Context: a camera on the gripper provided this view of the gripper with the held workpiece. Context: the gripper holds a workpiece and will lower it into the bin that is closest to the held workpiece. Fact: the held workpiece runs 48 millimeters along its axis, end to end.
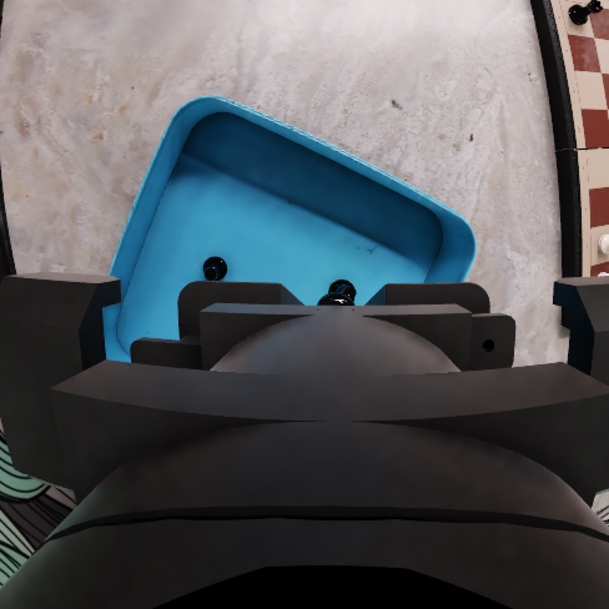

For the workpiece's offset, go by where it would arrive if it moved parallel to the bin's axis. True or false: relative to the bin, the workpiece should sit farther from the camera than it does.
True
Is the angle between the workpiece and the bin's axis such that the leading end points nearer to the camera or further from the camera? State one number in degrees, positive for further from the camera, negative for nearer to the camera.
-2
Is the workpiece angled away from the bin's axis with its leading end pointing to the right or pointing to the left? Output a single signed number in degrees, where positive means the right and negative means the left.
+8
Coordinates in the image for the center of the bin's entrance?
[271, 316]
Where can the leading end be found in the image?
[335, 310]
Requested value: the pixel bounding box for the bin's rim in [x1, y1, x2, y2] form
[80, 83, 487, 485]
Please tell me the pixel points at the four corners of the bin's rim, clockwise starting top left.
[189, 83], [487, 229], [350, 485], [80, 383]
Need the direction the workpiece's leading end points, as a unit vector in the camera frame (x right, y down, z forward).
[-0.03, -0.16, 0.99]
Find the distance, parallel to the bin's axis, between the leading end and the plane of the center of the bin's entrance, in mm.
11.3 mm
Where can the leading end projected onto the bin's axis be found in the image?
[271, 323]
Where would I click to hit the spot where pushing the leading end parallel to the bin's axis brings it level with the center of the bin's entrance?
[333, 303]
